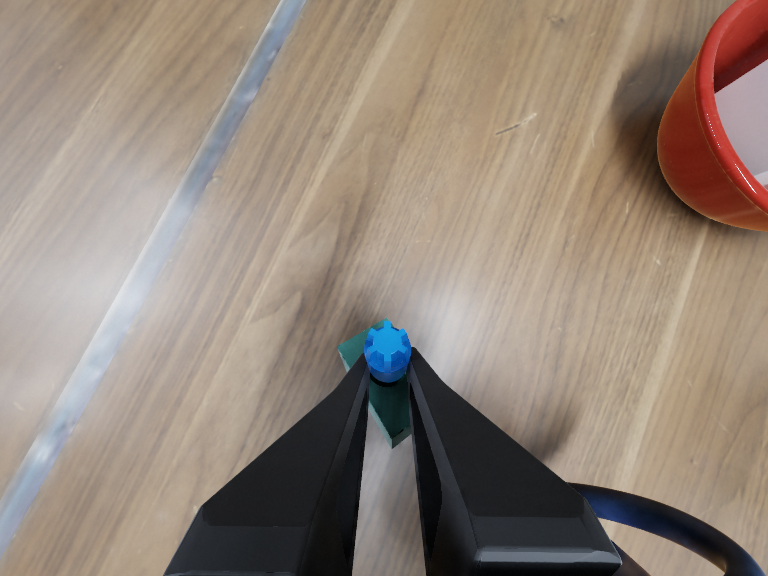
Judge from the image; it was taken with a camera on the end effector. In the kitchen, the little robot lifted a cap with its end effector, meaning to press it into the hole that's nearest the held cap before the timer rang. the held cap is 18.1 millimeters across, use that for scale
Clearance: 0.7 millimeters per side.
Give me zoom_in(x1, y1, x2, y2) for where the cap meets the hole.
zoom_in(320, 320, 450, 450)
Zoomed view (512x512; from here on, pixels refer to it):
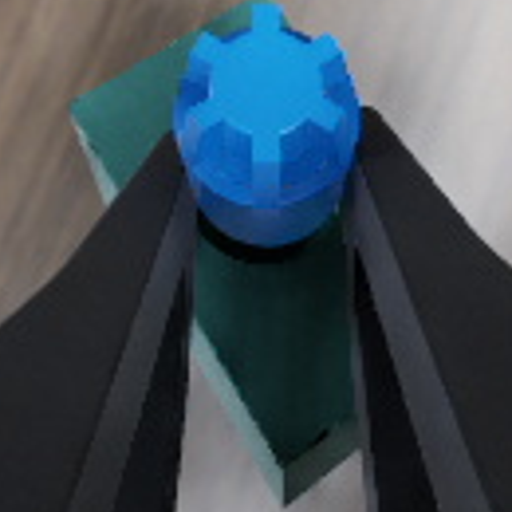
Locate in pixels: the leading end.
[267, 165]
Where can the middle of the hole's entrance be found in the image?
[263, 185]
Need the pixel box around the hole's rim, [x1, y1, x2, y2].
[186, 112, 341, 264]
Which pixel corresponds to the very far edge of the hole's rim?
[261, 112]
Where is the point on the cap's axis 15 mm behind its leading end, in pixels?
[266, 125]
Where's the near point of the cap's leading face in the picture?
[270, 247]
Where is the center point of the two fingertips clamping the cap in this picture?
[269, 160]
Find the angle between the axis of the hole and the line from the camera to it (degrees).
21
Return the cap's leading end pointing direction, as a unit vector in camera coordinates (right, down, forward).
[0.02, 0.52, 0.86]
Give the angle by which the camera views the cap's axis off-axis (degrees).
15
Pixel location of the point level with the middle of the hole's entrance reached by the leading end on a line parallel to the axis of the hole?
[268, 205]
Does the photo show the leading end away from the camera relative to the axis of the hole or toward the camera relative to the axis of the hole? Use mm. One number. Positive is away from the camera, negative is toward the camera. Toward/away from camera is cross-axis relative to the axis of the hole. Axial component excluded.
-2.6
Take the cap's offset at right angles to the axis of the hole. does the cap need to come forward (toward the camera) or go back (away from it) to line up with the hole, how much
back, 2.6 mm
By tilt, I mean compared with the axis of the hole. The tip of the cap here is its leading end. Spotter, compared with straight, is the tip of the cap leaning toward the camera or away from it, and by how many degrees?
Away from the camera, 7°
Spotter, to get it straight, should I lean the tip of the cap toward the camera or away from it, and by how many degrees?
Toward the camera, 7°
